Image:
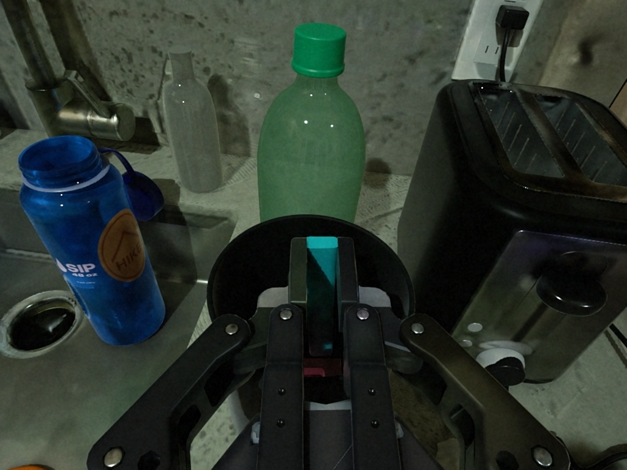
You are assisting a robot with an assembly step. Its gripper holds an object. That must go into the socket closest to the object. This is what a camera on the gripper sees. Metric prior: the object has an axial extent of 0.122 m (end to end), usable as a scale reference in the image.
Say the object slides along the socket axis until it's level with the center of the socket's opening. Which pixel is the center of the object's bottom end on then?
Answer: (318,370)
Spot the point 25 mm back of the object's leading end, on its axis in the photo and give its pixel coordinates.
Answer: (321,335)
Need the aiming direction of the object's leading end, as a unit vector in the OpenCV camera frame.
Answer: [0.01, 0.63, 0.78]
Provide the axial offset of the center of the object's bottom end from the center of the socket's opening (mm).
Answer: 29
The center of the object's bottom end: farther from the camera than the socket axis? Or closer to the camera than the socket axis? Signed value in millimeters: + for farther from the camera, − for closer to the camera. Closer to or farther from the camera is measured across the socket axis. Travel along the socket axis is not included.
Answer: 4
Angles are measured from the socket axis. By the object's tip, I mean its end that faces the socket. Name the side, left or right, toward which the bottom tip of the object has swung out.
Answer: right
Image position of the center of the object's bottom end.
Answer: (320,350)
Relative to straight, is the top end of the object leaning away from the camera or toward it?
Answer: It leans 7 degrees toward the camera.
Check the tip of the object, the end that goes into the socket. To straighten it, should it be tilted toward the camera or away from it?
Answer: Toward the camera
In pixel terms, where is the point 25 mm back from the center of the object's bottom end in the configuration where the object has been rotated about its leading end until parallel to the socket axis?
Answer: (323,331)
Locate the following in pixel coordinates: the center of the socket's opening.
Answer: (312,374)
